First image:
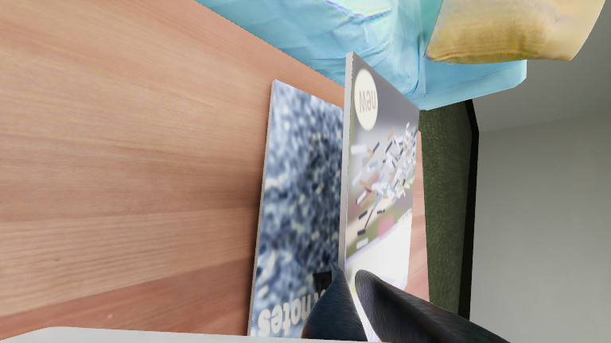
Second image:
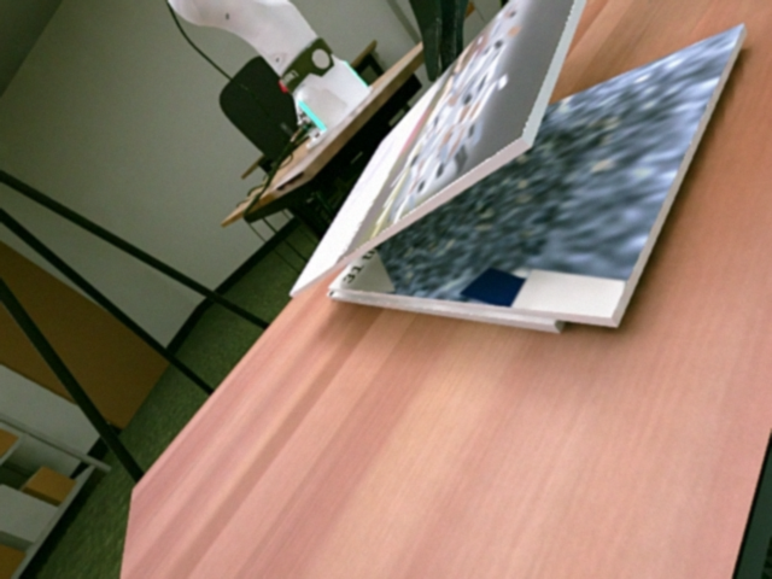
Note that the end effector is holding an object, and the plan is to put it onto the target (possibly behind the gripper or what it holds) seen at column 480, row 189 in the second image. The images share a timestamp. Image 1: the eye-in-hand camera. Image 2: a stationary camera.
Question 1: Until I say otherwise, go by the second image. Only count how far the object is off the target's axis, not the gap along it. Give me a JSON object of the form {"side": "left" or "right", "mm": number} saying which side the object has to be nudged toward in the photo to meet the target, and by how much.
{"side": "right", "mm": 18}

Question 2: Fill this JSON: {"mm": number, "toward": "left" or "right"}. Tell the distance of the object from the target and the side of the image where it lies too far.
{"mm": 18, "toward": "left"}

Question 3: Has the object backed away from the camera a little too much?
No

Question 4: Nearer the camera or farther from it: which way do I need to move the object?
Farther from it.

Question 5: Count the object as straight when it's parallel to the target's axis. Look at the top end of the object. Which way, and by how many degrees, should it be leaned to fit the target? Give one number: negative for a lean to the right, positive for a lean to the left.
-11°

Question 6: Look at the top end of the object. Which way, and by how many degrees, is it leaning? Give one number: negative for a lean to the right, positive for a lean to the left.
+11°

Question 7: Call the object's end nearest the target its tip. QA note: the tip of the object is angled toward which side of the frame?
Right
